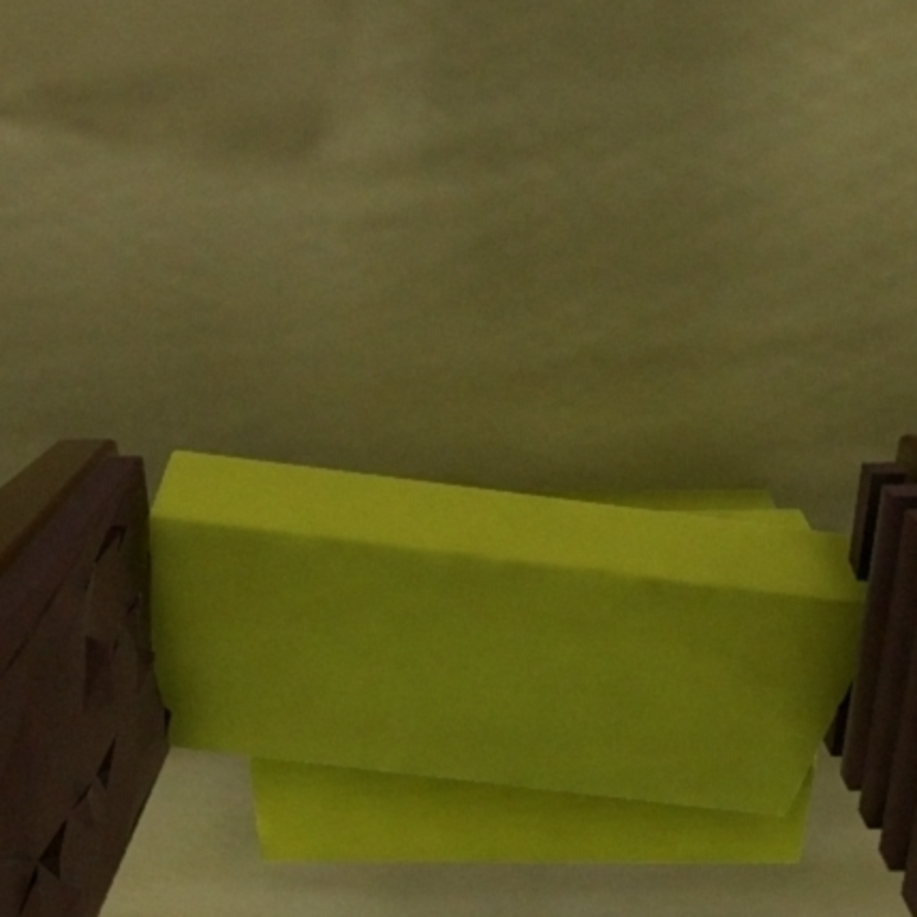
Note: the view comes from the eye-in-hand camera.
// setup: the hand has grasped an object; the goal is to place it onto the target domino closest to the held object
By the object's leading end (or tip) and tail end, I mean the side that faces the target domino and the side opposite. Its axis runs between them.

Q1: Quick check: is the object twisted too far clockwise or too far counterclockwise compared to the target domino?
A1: clockwise
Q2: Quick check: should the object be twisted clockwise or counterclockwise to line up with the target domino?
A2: counterclockwise
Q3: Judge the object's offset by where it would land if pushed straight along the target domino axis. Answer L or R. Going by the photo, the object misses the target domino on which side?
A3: L
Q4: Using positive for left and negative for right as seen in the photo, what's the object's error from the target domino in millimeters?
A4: +1.9 mm
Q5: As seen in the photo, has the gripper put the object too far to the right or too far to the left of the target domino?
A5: It has put it too far to the left.
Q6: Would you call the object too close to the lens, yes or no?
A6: Yes
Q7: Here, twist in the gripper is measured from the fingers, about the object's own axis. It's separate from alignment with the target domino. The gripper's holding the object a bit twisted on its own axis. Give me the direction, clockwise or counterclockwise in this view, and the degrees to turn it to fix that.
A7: Counterclockwise, 9°
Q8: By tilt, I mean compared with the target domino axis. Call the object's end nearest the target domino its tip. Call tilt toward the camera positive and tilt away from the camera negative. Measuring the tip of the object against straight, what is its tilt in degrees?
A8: +9°
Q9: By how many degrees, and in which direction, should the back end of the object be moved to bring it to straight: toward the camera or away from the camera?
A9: 9°, toward the camera
